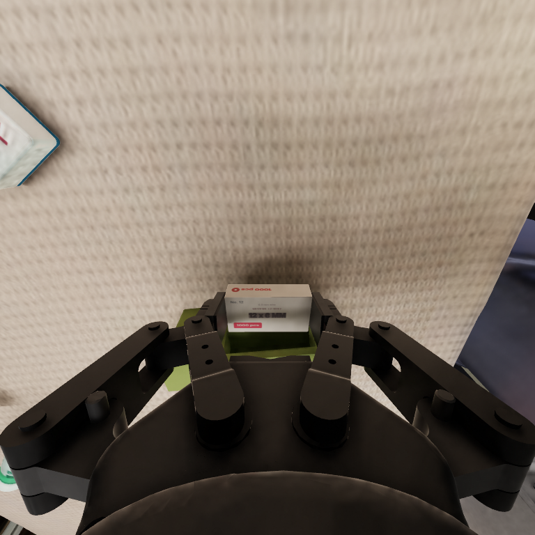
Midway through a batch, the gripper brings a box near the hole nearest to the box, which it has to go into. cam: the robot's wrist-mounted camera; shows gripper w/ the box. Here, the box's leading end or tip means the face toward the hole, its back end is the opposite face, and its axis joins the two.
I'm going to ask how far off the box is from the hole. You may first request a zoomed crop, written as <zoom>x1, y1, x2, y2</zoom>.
<zoom>160, 260, 330, 430</zoom>
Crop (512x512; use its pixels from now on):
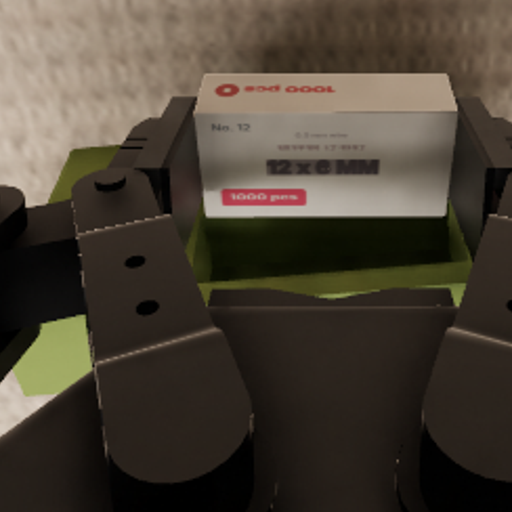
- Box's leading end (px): (325, 194)
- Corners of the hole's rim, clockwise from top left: (200, 215), (450, 194), (469, 260), (188, 284)
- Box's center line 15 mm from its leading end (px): (325, 145)
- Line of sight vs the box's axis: 46.5°
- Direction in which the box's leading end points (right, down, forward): [0.00, 0.87, 0.49]
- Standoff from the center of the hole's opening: 0.0032 m
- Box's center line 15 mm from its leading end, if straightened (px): (320, 145)
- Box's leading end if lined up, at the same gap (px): (326, 226)
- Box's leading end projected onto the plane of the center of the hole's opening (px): (326, 204)

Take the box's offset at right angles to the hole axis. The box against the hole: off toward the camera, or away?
away

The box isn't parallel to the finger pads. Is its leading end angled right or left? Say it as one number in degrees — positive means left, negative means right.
-0.1

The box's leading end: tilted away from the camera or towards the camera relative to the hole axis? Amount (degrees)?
0.7° away

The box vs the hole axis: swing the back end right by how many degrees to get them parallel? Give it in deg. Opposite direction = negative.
-4.3

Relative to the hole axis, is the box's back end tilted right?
Yes
